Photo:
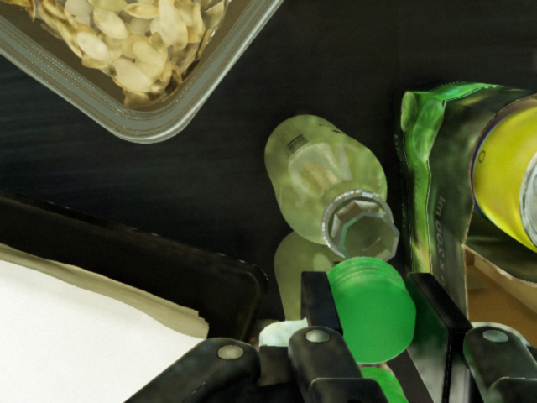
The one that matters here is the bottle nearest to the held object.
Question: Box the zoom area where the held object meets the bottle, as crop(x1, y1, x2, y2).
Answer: crop(270, 170, 450, 350)
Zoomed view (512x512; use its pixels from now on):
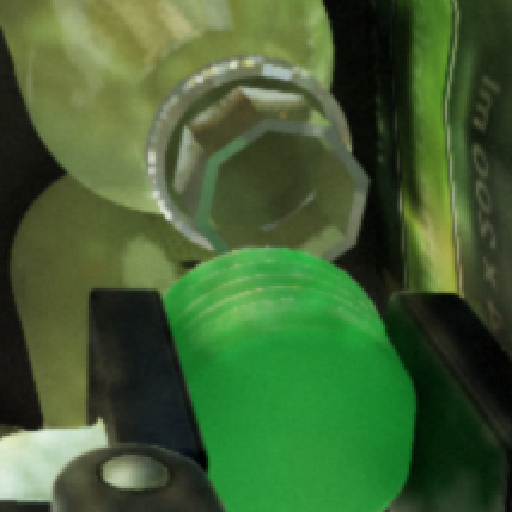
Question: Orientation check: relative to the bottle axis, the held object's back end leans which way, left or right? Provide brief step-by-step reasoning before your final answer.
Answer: Leading end at (257, 354)
10 mm back along its center line: (274, 400)
If it were straight, that would be at (280, 395)
The difference has a component of 5.1 px left
At about 10.01 px/mm, that's 5.1 / 10.01 = 0.5 mm
Its back end leans asin(0.5 / 10) = 3° that way, so its leading end points right
Answer: Left
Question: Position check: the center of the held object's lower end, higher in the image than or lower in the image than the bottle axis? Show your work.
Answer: Leading end at (257, 354), bottle at (282, 201)
Gap along the axis ≈ 20.5 mm
Pushed straight on, it lands at (217, 283)
Its miss has a component of 80.1 px down in the image
Scale that way ≈ 8.15 px/mm
Offset = 80.1 / 8.15 = 9.8 mm
Answer: Lower
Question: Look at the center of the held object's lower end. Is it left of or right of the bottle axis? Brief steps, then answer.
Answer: Leading end at (257, 354), bottle at (282, 201)
Gap along the axis ≈ 20.5 mm
Pushed straight on, it lands at (217, 283)
Its miss has a component of 61.8 px left
Scale that way ≈ 8.55 px/mm
Offset = 61.8 / 8.55 = 7.2 mm
Answer: Left
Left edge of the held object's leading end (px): (135, 355)
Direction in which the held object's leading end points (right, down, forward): [-0.02, -0.30, 0.95]
